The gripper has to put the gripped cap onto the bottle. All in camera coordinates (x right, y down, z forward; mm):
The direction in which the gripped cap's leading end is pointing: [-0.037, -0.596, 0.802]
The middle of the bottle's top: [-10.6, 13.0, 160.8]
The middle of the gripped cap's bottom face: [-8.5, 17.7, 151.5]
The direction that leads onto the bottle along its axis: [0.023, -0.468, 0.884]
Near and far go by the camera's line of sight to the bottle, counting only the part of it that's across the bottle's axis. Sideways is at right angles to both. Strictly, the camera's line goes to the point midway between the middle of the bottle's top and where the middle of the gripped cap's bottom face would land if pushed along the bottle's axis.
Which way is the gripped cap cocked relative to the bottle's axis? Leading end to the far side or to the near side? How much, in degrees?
8.1 degrees to the near side
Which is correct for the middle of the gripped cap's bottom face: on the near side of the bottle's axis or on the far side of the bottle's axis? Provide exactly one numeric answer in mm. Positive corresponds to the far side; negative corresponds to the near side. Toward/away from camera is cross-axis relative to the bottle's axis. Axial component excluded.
-0.5
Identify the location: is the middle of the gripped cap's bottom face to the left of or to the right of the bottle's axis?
Right
